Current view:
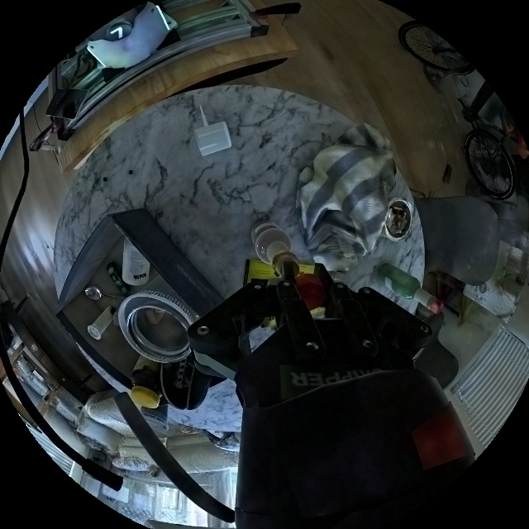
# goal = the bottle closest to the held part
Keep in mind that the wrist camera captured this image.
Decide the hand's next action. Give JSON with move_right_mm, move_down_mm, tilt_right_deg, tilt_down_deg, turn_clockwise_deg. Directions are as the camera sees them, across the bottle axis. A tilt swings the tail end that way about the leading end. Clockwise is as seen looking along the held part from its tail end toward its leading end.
{"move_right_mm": -4.5, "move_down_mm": -0.4, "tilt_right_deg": 8, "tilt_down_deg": -3, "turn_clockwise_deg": 0}
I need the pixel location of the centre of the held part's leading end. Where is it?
(306, 287)
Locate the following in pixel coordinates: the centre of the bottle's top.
(290, 270)
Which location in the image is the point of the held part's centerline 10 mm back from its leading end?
(308, 293)
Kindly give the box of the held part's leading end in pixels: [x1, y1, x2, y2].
[291, 273, 321, 300]
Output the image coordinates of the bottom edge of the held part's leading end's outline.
(304, 300)
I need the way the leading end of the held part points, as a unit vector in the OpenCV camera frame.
[0.01, -0.38, 0.92]
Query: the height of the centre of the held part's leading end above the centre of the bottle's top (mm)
33.5
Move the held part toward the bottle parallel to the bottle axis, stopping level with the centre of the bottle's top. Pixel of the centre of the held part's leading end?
(294, 271)
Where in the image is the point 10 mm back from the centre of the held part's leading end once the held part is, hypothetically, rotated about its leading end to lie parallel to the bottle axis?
(310, 293)
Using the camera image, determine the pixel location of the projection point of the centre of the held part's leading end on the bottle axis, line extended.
(300, 287)
